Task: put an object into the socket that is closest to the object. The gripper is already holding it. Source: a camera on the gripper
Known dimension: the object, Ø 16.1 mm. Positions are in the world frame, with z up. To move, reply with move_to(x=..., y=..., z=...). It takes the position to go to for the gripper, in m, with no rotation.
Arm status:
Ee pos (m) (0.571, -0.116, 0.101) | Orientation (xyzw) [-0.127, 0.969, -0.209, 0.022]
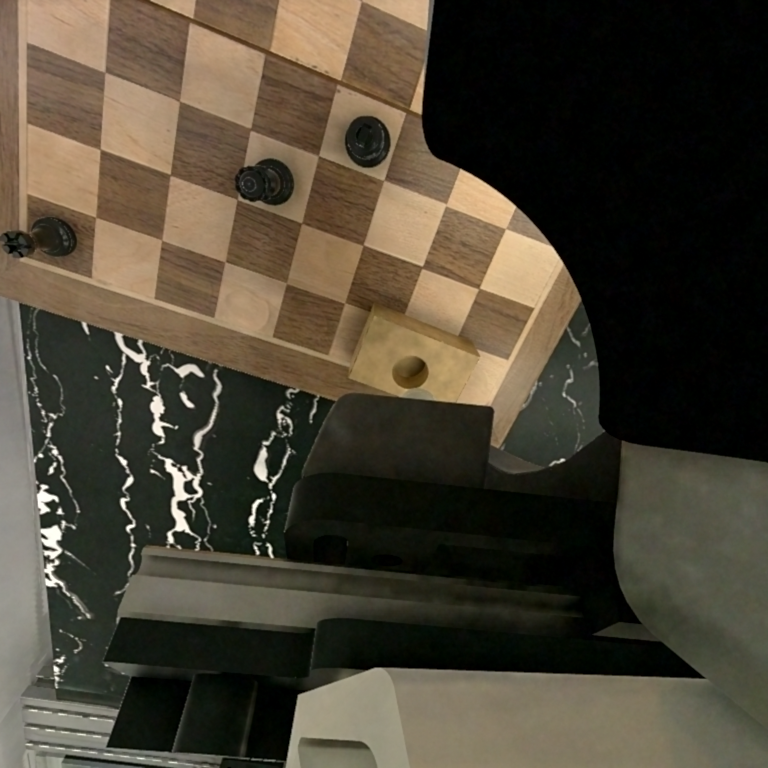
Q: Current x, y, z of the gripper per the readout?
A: (0.571, -0.116, 0.101)
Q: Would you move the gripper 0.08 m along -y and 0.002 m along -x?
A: move_to(x=0.569, y=-0.196, z=0.101)
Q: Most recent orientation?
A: [-0.127, 0.969, -0.209, 0.022]
